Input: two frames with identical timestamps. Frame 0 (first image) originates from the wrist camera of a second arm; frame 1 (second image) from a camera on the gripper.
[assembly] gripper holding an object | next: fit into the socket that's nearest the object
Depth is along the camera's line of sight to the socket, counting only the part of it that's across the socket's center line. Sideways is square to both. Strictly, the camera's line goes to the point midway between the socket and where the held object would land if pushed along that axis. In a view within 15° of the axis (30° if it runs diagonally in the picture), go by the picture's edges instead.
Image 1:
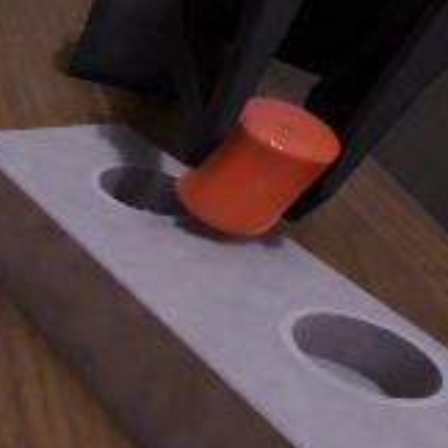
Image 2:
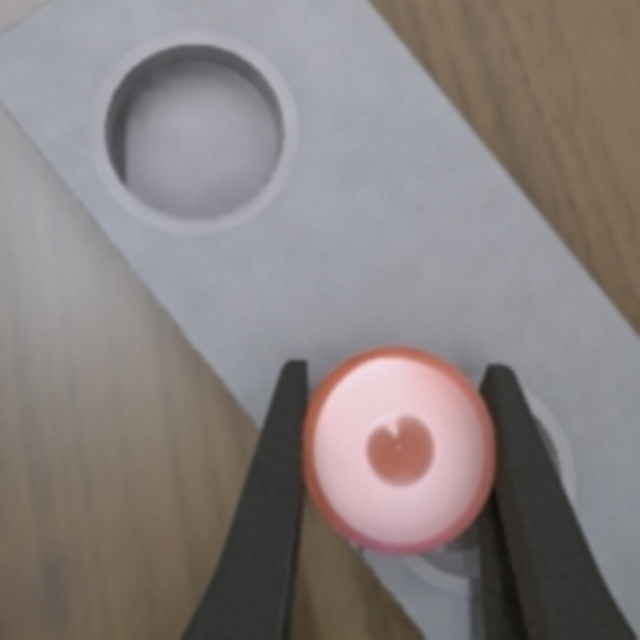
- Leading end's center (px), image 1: [221, 202]
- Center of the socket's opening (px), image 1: [150, 190]
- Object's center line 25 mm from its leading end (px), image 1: [289, 126]
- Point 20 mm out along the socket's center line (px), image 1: [182, 126]
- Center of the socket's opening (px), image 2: [478, 483]
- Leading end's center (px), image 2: [387, 433]
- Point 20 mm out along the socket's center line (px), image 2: [523, 518]
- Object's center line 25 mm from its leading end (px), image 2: [398, 448]
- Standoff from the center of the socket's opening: 5.4 mm
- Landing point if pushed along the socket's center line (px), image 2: [380, 427]
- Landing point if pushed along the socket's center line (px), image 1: [212, 219]
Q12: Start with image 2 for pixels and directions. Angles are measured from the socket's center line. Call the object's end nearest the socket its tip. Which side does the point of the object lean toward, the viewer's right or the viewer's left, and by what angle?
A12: The viewer's right, 10°
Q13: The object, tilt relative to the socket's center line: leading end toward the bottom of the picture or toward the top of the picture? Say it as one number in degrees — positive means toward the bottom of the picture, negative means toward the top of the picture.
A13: 7
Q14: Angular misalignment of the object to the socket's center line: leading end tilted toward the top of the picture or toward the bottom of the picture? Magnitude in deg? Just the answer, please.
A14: Down, 7°
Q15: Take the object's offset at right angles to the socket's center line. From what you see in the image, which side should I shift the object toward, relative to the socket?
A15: The right
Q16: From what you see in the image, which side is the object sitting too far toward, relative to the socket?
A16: The left
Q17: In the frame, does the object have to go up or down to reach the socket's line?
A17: It has to go down in the frame.
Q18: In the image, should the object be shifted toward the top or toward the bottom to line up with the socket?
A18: Toward the bottom
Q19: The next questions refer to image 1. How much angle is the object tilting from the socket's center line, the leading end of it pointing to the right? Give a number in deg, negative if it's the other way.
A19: -11
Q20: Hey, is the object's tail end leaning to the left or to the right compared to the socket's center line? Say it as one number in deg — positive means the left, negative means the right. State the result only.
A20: -11
